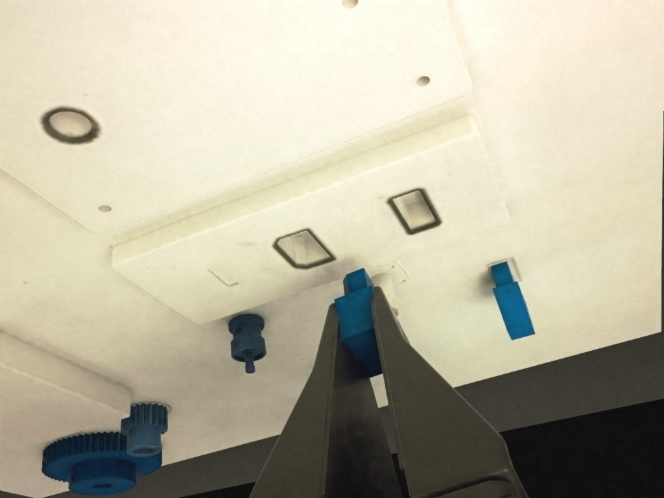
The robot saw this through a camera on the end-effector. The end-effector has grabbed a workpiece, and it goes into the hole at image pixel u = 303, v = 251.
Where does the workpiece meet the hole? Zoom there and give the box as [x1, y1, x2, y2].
[230, 110, 490, 370]
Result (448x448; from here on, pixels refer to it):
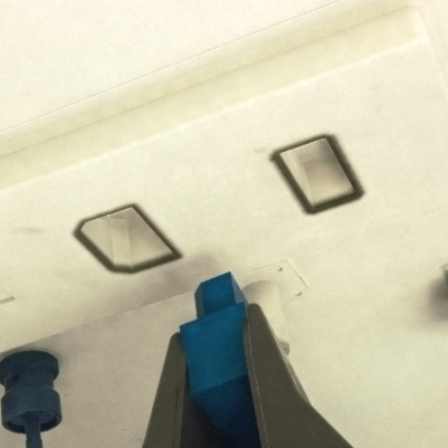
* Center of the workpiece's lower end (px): (227, 307)
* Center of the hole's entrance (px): (125, 242)
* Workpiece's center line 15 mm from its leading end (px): (237, 368)
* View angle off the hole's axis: 57.8°
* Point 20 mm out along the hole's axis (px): (138, 338)
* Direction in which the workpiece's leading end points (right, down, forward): [-0.09, -0.67, 0.74]
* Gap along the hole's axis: 12 mm
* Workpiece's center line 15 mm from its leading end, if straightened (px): (240, 380)
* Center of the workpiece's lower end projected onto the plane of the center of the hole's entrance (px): (216, 252)
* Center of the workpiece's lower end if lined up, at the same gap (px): (133, 299)

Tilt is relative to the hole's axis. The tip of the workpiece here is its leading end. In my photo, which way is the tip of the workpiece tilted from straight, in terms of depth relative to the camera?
Away from the camera

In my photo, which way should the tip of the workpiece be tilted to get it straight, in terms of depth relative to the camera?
Toward the camera

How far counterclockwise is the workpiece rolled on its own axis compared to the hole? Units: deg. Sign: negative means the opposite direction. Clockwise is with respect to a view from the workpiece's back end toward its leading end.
-1.1

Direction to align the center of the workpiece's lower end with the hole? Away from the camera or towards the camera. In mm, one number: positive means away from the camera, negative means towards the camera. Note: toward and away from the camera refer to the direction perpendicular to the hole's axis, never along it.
-8

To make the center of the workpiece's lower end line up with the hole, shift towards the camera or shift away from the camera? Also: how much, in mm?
8 mm towards
